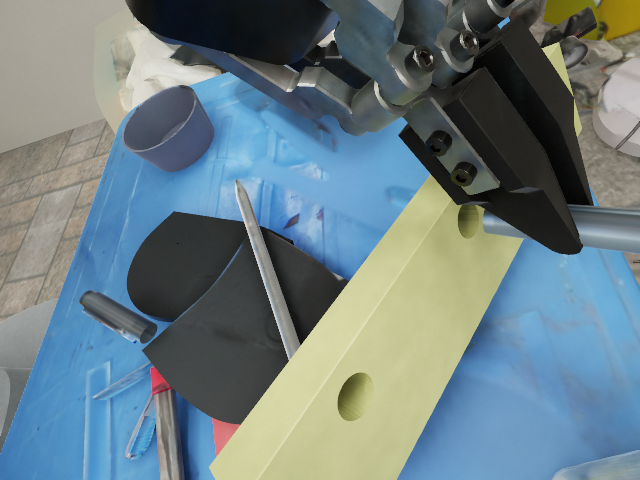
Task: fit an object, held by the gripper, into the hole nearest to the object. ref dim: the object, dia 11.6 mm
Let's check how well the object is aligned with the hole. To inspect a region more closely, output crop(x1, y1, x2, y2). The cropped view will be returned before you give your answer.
crop(370, 140, 640, 410)
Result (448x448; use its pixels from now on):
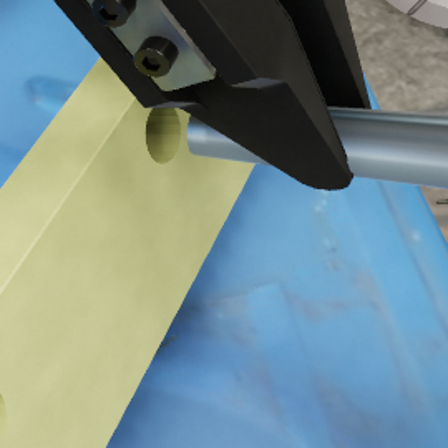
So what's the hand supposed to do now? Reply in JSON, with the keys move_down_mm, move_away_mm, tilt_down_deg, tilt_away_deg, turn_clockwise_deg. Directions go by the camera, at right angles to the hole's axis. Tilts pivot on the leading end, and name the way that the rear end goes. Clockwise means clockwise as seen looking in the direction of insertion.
{"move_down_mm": 1.1, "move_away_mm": 4.0, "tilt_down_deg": -7, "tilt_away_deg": -6, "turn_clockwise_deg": 0}
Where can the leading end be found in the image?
(200,127)
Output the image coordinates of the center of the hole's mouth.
(163,132)
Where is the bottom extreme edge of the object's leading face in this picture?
(196,155)
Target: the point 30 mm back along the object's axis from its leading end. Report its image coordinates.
(386,145)
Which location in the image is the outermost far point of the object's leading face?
(212,127)
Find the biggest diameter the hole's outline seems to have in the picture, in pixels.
62 px
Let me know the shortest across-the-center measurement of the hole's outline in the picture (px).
35 px
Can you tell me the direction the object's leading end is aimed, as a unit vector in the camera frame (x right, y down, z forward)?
[-0.65, -0.15, 0.75]
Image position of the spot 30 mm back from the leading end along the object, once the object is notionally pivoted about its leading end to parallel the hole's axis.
(384,124)
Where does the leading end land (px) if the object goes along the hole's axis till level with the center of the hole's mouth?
(153,128)
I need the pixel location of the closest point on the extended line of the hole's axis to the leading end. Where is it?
(210,132)
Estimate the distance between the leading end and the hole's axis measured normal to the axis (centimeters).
0.42 cm
